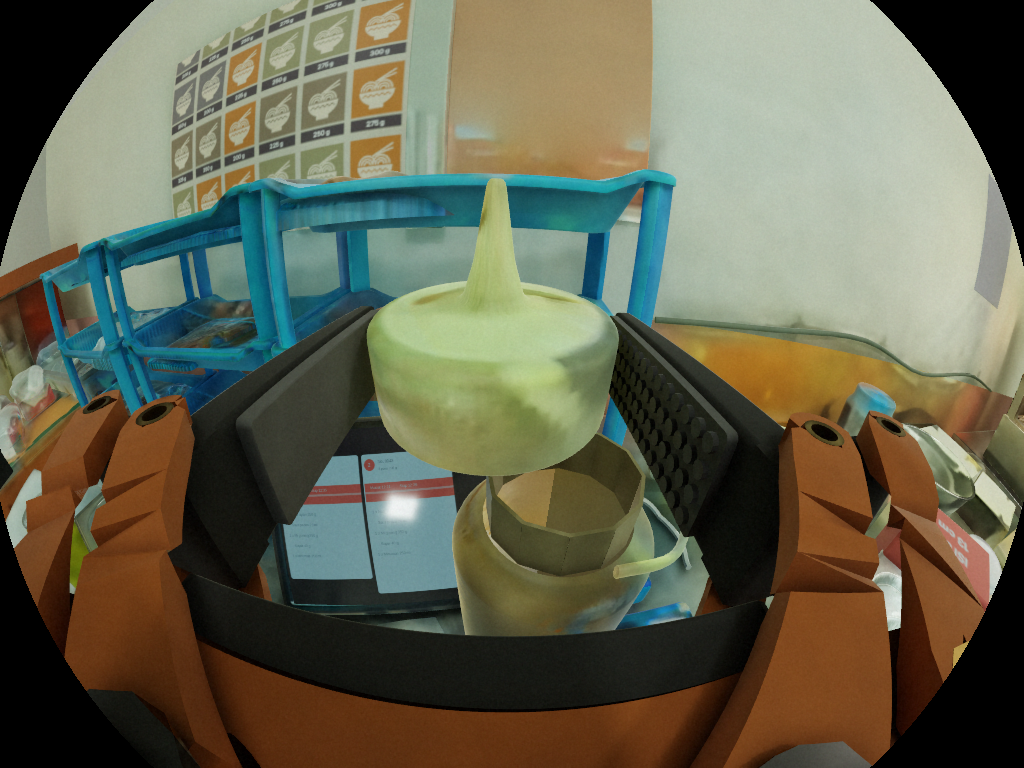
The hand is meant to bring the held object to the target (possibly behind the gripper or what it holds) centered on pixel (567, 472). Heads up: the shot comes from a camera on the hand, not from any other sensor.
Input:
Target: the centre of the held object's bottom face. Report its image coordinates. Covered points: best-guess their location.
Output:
(491, 396)
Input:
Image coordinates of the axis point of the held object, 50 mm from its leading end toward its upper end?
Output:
(495, 217)
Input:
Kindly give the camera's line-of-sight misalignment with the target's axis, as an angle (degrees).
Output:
48°
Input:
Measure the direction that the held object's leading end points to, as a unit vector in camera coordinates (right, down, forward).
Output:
[-0.04, 0.85, 0.53]
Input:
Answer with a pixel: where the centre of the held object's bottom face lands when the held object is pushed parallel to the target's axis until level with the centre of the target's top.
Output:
(490, 478)
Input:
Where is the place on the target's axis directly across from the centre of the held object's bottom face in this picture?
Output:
(581, 392)
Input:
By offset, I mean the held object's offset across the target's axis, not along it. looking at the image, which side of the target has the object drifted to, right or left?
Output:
left
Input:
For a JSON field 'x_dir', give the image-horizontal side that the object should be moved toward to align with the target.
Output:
right
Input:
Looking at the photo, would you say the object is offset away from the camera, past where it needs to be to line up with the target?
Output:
No
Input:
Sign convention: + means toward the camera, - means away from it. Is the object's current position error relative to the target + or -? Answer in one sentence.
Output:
The error is +.
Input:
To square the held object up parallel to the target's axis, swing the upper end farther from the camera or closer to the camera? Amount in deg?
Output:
farther, 3°
